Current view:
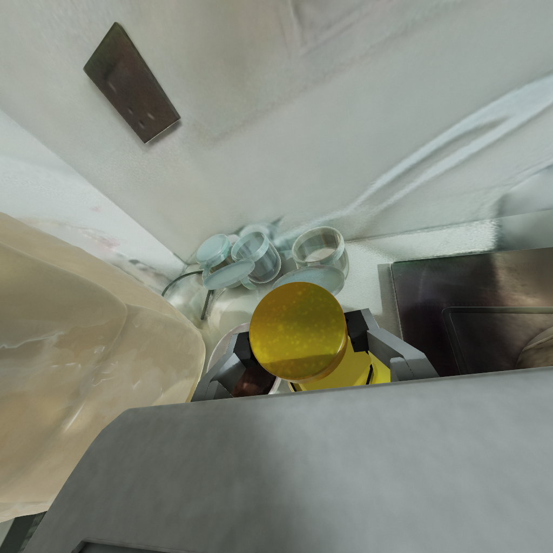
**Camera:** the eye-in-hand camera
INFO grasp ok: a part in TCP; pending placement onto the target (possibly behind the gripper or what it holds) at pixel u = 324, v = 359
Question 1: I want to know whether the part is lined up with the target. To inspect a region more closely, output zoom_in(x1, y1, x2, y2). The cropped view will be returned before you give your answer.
zoom_in(230, 260, 430, 460)
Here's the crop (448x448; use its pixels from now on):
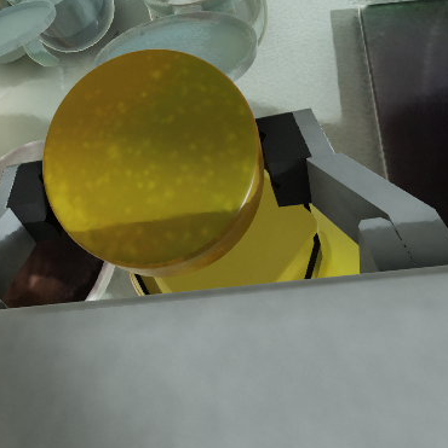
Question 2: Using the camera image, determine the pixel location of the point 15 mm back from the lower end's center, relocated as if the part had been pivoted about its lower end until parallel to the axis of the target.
(141, 144)
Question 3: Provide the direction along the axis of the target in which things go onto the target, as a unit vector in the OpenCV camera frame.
[0.41, 0.59, 0.70]
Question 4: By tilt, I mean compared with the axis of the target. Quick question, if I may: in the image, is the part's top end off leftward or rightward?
It is off 4° rightward.
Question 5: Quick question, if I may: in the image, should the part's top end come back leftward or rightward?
It should come back 4° leftward.
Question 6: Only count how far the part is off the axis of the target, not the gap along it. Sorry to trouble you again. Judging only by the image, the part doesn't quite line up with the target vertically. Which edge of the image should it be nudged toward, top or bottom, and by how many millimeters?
Bottom, 17.2 mm
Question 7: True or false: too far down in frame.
False
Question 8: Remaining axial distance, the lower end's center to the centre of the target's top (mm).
7.5 mm
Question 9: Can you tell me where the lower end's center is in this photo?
(157, 163)
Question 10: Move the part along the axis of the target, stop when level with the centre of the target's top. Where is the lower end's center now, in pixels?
(165, 171)
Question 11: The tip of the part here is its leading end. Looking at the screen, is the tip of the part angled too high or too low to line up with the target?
Too high
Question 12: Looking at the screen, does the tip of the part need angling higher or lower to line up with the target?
Lower
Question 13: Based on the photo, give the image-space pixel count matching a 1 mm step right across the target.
3.5
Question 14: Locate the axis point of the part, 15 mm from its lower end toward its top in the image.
(145, 147)
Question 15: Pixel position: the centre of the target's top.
(210, 223)
